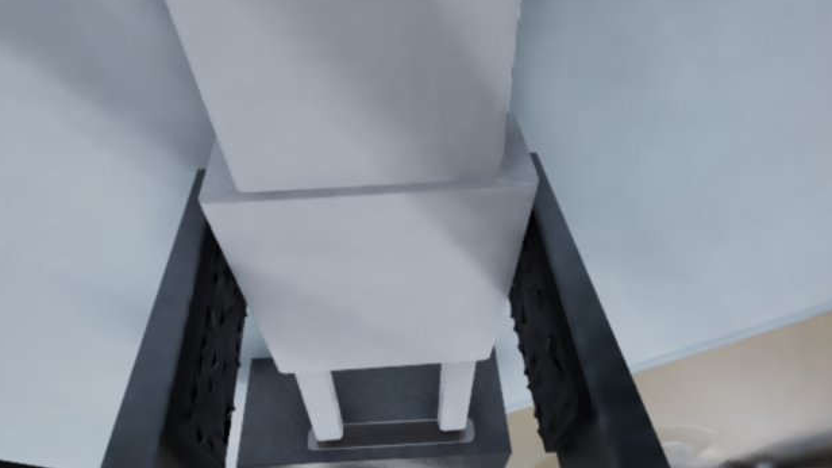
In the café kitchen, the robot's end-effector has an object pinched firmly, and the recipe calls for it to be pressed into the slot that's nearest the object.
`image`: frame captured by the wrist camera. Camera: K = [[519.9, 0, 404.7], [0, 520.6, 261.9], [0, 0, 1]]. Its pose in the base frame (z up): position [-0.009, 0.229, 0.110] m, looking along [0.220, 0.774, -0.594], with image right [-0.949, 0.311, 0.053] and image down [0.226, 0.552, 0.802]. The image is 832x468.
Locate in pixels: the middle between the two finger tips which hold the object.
(372, 205)

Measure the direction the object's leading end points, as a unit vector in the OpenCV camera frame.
[0.03, 0.66, 0.75]

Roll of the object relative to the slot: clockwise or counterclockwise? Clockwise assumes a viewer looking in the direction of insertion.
Counterclockwise

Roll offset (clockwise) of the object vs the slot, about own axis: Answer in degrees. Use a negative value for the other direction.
-2

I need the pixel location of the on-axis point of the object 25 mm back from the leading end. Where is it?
(386, 389)

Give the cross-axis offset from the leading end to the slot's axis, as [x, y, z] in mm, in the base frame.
[0.3, -0.1, -0.1]

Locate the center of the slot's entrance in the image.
(391, 433)

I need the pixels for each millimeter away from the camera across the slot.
3.0

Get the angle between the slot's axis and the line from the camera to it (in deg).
18

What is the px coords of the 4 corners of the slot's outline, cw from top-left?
(317, 426), (463, 418), (466, 440), (316, 448)

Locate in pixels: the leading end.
(391, 426)

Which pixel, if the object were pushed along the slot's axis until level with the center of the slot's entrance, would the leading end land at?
(392, 434)

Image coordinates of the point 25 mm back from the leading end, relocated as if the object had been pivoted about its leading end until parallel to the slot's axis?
(387, 396)

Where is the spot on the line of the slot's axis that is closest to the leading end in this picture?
(390, 426)

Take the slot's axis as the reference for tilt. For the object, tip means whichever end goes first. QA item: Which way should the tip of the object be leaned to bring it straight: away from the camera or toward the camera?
The tip should be leaned 5° away from the camera.

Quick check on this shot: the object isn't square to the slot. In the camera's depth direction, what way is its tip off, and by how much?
Toward the camera, 5°

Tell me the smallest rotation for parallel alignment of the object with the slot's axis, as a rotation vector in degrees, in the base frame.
[-4, 1, 0]

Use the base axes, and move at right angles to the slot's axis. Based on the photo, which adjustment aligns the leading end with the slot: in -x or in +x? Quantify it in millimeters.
0.3 mm +x

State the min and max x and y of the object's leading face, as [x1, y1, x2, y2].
[315, 411, 466, 441]
